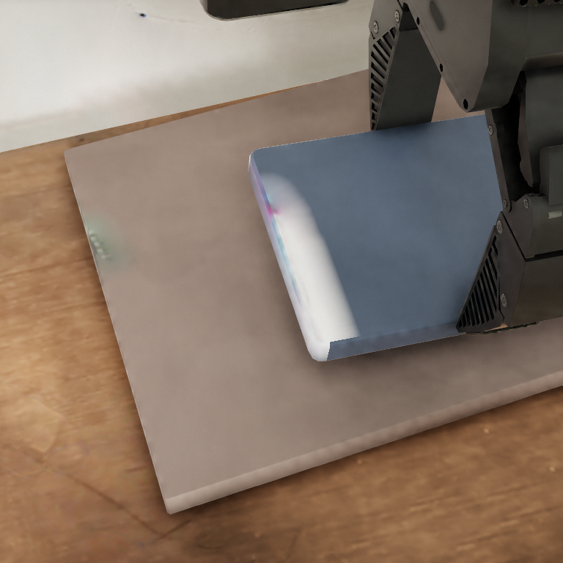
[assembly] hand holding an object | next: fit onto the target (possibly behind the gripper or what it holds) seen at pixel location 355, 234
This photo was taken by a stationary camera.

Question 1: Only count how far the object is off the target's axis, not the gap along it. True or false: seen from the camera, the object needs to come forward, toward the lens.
False

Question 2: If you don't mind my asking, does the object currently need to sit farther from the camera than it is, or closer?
farther

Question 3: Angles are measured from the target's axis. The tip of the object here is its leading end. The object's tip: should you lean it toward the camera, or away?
toward

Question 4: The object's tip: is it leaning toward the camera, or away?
away

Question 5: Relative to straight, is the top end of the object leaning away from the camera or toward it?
It leans 3 degrees toward the camera.

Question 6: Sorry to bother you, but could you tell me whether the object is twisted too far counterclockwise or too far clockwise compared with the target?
Clockwise

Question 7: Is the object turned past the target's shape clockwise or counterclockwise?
clockwise

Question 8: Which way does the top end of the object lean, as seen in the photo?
Right

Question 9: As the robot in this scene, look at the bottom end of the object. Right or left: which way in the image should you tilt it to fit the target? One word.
right

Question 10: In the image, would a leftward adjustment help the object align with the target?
Yes

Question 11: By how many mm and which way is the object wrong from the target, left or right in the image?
38.1 mm right

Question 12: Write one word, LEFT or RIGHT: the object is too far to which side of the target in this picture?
RIGHT
